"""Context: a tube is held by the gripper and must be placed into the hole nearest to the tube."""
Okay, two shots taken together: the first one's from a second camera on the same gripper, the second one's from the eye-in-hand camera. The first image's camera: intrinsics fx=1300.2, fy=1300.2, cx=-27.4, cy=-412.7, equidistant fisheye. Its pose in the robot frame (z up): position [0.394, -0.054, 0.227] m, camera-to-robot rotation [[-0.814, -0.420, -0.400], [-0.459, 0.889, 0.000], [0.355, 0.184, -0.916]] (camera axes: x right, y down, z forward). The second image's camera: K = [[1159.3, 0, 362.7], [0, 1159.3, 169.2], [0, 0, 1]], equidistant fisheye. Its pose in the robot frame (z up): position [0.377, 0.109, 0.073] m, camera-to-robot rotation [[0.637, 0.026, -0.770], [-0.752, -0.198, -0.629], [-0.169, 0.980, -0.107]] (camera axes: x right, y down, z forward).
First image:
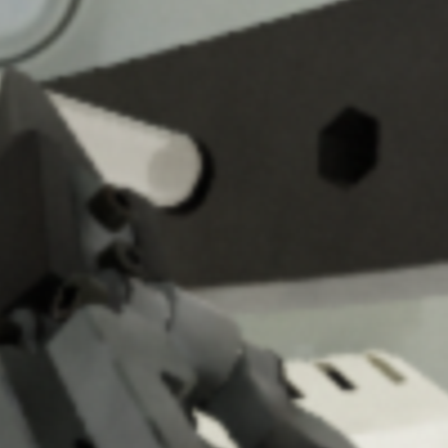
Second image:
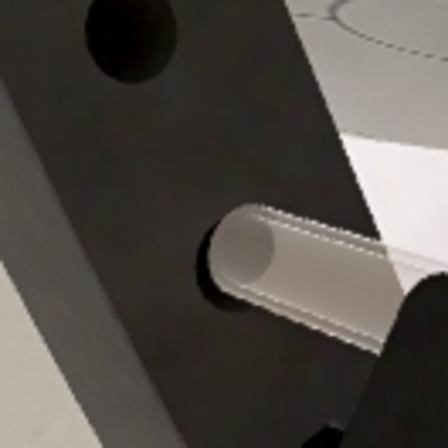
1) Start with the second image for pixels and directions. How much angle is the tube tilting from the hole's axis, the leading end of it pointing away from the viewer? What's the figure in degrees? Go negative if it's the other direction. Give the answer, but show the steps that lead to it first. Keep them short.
If it were straight, the tube would be seen about 34° from end-on
It's seen about 40° from end-on
Its rear end leans 40 - 34 = 6° away from the viewer, so its leading end points toward the viewer
Answer: -6

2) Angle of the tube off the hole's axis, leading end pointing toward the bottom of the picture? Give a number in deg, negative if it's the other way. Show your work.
Leading end at (246, 250)
20 mm back along its center line: (342, 284)
If it were straight, that would be at (335, 263)
The difference has a component of 19.8 px toward the bottom of the picture
At about 7.95 px/mm, that's 19.8 / 7.95 = 2.5 mm
Its rear end leans asin(2.5 / 20) = 7° that way, so its leading end points toward the top of the picture
Answer: -7
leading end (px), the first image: (169, 170)
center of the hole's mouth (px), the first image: (185, 177)
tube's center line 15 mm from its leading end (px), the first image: (112, 153)
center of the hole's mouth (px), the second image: (237, 264)
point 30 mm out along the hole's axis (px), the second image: (375, 287)
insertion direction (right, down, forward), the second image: [-0.64, -0.03, 0.77]
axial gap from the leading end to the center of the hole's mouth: 2.0 mm
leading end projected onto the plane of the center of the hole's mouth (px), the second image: (238, 249)
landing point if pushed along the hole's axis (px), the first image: (178, 172)
